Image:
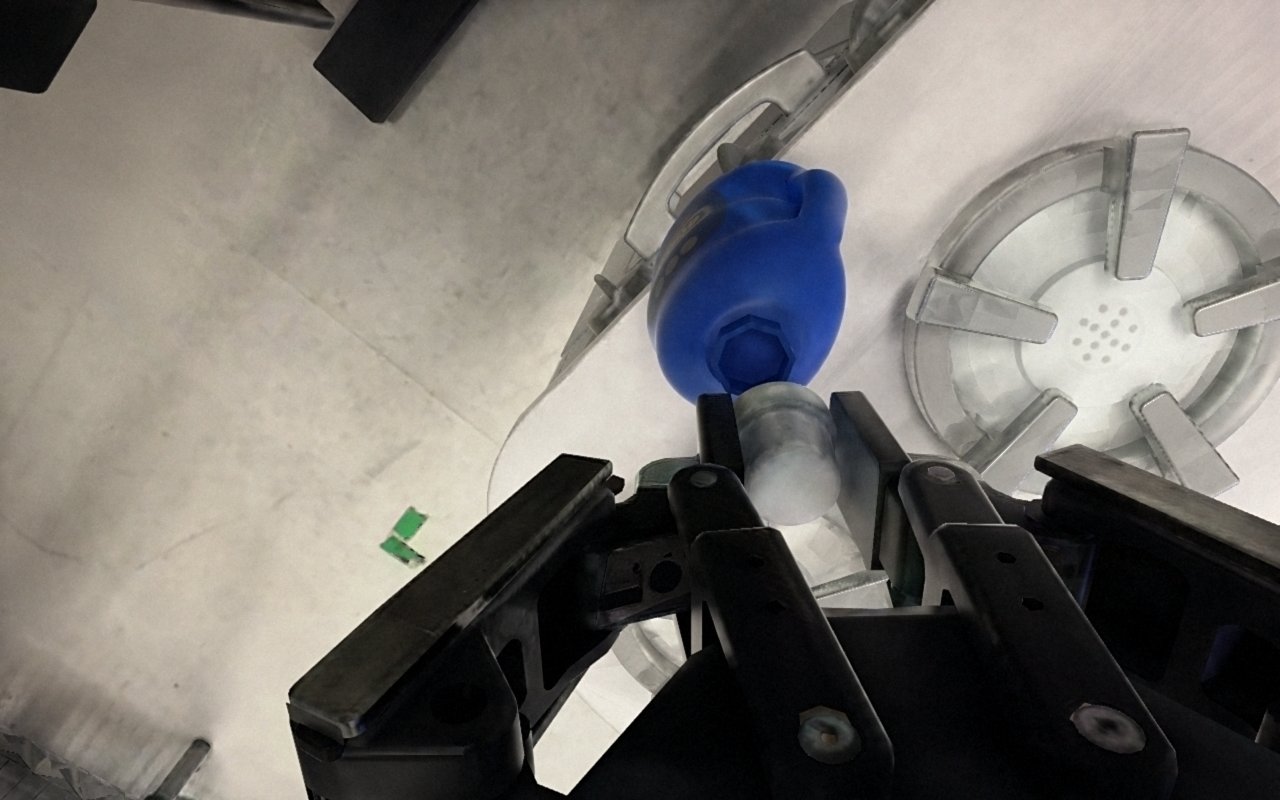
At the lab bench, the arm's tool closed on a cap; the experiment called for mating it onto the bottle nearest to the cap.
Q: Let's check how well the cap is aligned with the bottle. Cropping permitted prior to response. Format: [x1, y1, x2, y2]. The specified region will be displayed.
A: [640, 290, 910, 560]
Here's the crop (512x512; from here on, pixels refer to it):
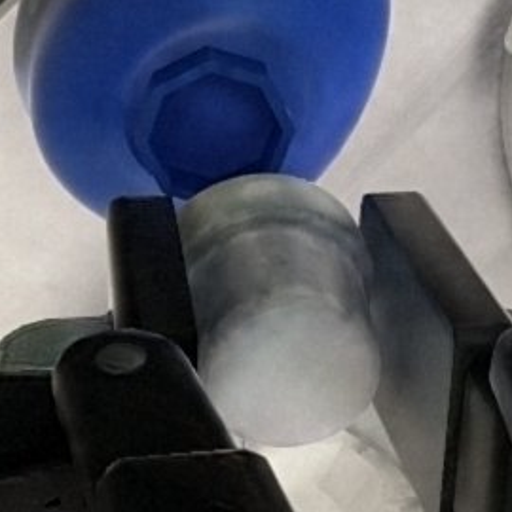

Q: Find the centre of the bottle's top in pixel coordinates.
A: (214, 137)

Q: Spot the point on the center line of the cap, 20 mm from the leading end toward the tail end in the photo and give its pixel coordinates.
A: (286, 358)

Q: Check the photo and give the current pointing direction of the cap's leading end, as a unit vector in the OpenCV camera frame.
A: [0.00, -0.47, 0.88]

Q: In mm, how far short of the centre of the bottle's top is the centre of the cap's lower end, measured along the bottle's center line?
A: 14 mm

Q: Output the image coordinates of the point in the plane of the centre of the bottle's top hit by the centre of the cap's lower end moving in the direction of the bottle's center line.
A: (247, 216)

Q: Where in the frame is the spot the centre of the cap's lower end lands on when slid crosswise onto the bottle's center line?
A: (222, 180)

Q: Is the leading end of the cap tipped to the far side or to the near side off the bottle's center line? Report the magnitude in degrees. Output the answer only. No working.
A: Near side, 6 deg

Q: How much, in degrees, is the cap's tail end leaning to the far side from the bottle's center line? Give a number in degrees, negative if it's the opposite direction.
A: 6

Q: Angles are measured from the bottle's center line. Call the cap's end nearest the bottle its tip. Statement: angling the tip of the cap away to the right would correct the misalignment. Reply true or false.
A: true

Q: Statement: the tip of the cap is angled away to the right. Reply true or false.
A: false

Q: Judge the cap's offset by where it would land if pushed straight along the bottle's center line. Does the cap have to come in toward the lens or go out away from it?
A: in

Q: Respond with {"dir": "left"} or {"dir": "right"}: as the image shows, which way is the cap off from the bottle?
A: {"dir": "right"}

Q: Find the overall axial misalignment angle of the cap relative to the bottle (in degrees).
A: 7 deg
